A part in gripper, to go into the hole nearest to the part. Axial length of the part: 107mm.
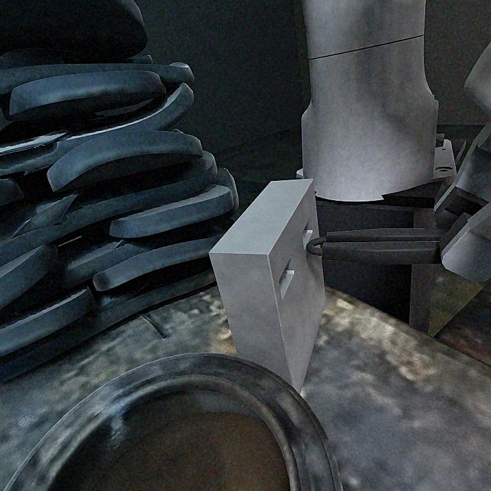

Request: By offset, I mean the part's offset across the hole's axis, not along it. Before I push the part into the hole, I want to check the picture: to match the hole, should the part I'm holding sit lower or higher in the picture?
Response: higher
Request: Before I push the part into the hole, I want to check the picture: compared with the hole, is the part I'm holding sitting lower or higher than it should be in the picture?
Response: lower
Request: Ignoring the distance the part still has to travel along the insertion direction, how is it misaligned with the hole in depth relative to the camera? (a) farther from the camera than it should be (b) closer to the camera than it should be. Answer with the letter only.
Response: b
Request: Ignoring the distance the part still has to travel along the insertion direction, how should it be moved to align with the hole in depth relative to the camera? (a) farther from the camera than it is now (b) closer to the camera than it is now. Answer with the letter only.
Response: a
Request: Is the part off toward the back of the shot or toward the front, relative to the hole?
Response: Toward the front
